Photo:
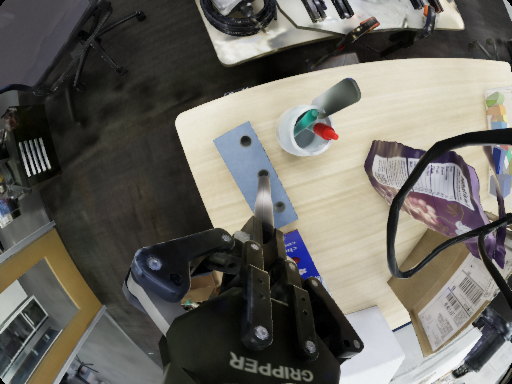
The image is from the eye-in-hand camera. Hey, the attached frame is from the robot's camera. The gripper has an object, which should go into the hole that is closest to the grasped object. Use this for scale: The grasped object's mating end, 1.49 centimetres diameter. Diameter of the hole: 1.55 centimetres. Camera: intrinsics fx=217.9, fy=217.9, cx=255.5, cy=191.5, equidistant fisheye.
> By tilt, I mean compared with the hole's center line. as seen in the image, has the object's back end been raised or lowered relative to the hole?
it's been lowered.
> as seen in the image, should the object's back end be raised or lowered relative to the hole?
it should be raised.
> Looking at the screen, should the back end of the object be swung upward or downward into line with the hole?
upward
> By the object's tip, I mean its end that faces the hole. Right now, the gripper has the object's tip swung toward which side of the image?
Right
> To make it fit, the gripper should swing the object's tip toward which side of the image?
Left
